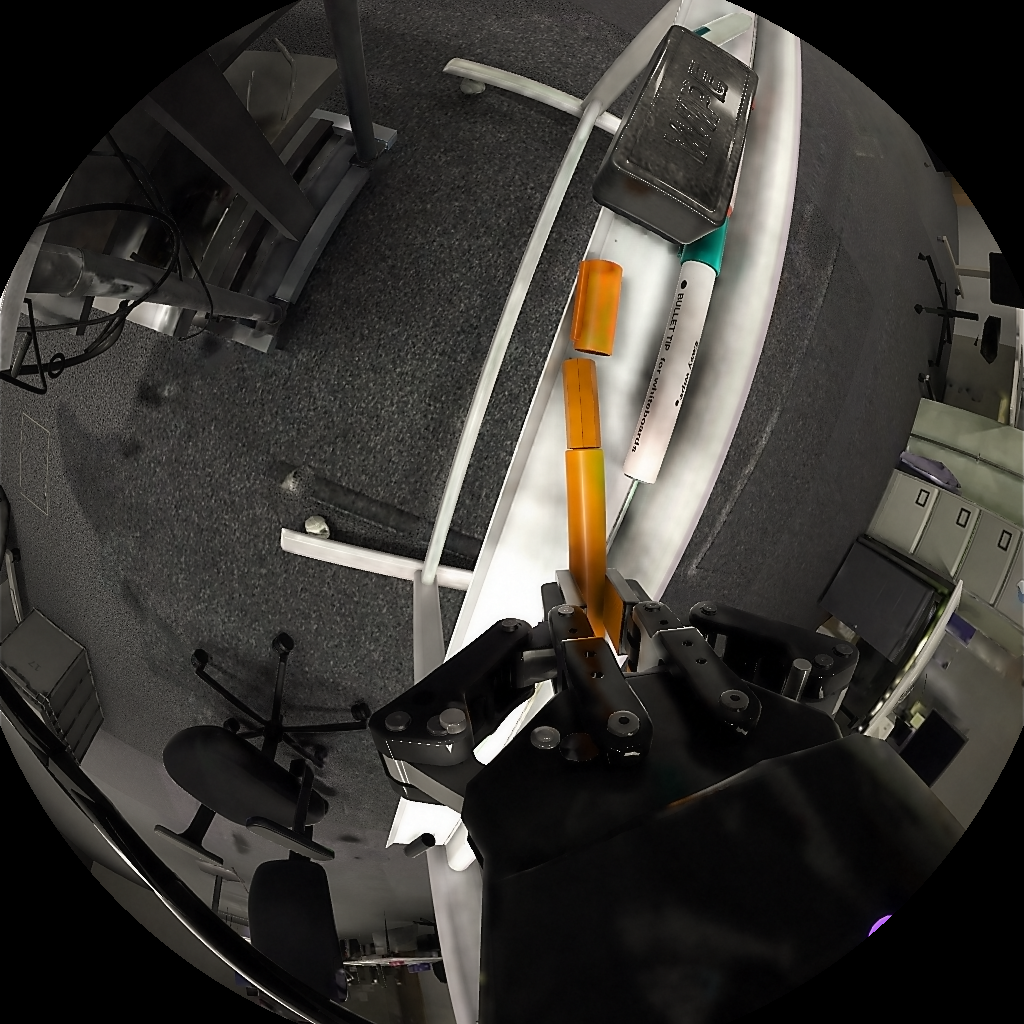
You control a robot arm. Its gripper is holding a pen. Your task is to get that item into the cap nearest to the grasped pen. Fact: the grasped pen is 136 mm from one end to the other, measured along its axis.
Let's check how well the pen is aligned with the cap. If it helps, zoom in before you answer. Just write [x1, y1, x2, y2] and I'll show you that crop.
[480, 330, 660, 510]
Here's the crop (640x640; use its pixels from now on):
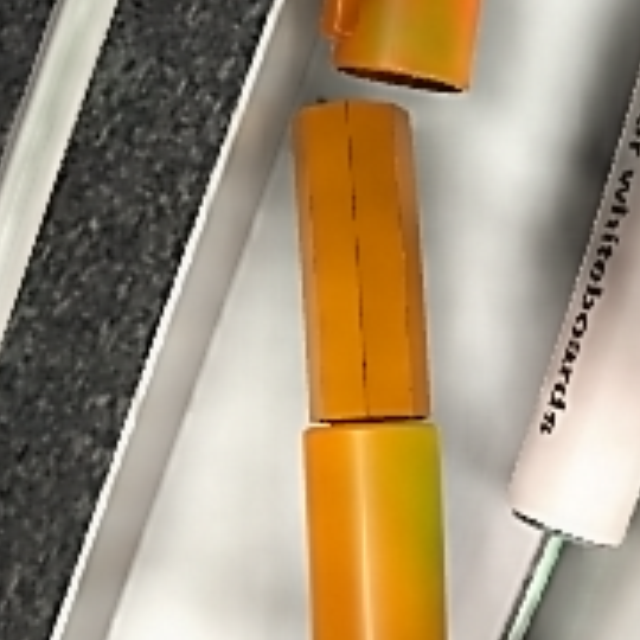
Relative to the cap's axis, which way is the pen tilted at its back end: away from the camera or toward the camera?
toward
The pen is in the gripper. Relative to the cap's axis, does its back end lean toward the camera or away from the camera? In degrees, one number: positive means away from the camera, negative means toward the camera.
-11.9
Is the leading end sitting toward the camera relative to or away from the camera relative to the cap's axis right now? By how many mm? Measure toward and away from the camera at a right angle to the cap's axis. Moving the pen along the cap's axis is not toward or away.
Can't tell exactly from this view: probably between 2.0 mm toward and 17.0 mm away. A closer look or another angle would help.
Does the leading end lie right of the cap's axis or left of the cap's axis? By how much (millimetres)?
left, 4.9 mm
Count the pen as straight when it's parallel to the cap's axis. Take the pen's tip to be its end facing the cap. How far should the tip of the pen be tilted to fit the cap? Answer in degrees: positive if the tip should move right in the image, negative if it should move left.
+13.1°
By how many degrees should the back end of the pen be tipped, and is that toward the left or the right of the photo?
13.1°, toward the left.
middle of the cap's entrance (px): [399, 79]
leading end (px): [350, 115]
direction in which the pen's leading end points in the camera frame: [-0.05, -0.99, -0.12]
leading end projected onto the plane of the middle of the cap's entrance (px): [357, 73]
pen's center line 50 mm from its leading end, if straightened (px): [280, 527]
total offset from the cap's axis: 5.0 mm
